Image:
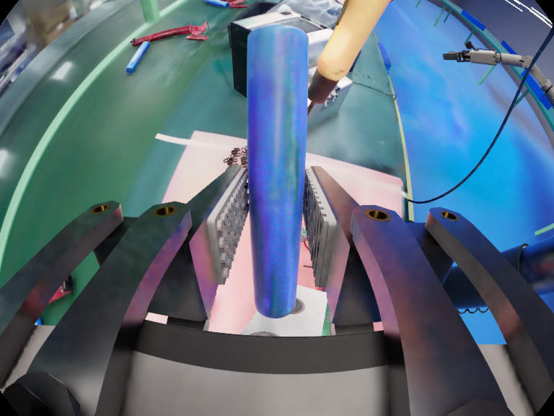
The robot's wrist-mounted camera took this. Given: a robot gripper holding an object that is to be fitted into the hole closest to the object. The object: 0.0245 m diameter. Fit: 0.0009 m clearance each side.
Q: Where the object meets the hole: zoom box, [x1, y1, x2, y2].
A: [180, 130, 430, 380]
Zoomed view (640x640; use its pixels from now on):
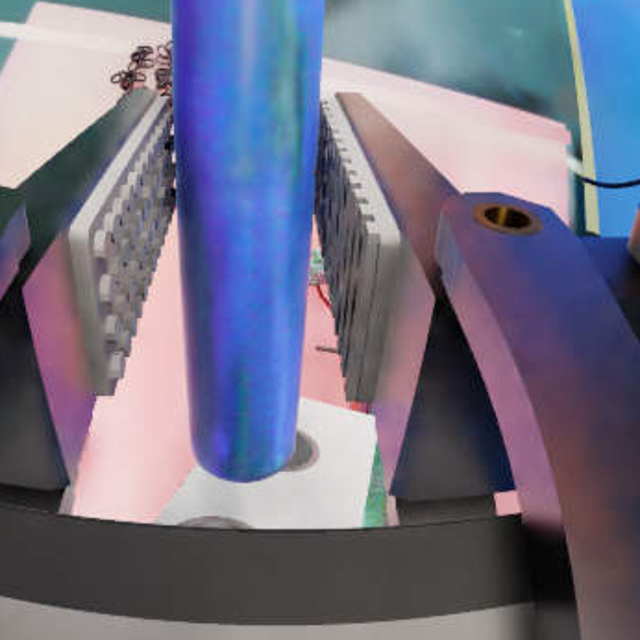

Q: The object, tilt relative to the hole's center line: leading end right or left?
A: right

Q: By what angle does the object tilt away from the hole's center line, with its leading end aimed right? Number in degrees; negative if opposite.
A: 8

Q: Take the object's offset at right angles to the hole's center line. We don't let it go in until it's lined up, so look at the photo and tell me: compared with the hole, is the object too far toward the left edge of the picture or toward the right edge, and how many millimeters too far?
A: Toward the left edge, 0.9 mm

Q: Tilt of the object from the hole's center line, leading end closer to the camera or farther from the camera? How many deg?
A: farther, 15°

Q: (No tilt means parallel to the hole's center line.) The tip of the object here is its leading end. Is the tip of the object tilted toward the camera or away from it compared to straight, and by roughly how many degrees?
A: Away from the camera, 15°

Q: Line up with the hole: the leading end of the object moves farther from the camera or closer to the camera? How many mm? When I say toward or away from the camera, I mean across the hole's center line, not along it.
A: closer, 3.3 mm

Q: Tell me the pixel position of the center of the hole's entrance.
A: (221, 554)

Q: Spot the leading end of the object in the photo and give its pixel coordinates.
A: (242, 448)

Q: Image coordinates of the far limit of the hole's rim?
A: (228, 523)

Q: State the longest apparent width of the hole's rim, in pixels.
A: 101 px

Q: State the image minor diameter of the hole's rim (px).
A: 67 px

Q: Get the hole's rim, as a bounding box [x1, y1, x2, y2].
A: [170, 521, 271, 590]

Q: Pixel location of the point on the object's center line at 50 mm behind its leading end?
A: (244, 270)

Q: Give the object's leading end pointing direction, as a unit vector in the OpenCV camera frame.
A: [-0.01, 0.92, 0.40]

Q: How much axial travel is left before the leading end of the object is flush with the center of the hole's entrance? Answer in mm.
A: 33.7 mm

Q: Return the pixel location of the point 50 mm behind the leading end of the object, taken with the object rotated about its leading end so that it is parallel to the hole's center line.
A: (285, 251)

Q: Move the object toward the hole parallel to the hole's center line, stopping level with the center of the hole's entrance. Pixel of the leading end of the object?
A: (220, 545)
